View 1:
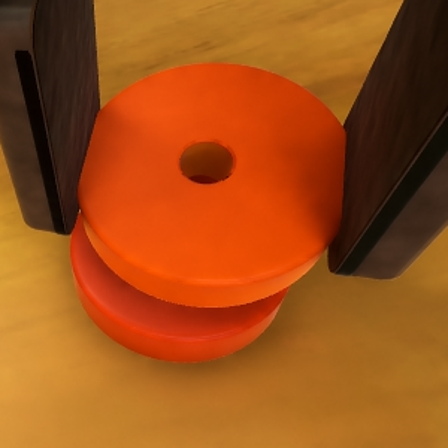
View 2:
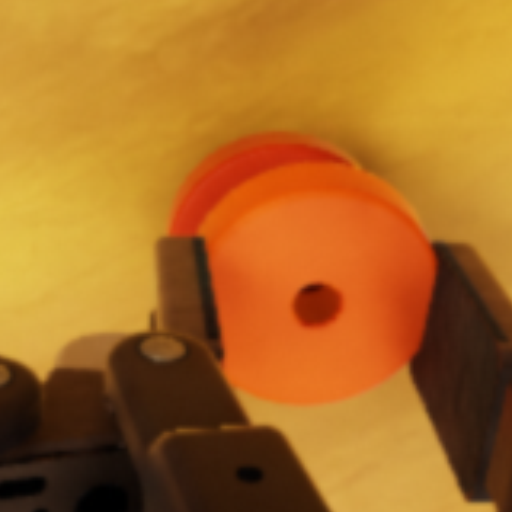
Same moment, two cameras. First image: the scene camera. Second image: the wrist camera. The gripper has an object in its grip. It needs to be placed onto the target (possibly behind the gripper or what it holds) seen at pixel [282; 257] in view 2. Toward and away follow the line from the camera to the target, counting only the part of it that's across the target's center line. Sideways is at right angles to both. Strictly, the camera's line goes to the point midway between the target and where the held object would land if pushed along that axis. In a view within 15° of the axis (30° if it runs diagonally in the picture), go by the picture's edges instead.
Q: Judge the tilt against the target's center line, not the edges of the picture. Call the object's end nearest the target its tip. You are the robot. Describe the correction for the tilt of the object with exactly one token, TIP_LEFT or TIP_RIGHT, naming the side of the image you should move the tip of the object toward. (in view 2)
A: TIP_LEFT

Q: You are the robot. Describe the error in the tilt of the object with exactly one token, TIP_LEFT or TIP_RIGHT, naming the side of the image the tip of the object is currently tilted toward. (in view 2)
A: TIP_RIGHT

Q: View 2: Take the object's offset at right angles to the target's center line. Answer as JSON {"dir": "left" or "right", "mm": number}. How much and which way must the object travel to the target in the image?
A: {"dir": "left", "mm": 2.9}

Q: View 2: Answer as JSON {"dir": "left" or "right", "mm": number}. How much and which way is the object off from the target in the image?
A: {"dir": "right", "mm": 2.9}

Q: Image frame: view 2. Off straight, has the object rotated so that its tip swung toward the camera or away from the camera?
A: Toward the camera

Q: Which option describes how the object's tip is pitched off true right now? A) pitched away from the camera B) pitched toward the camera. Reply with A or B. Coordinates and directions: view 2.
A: B

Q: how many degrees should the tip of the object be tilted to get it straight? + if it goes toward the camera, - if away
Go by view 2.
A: -8°
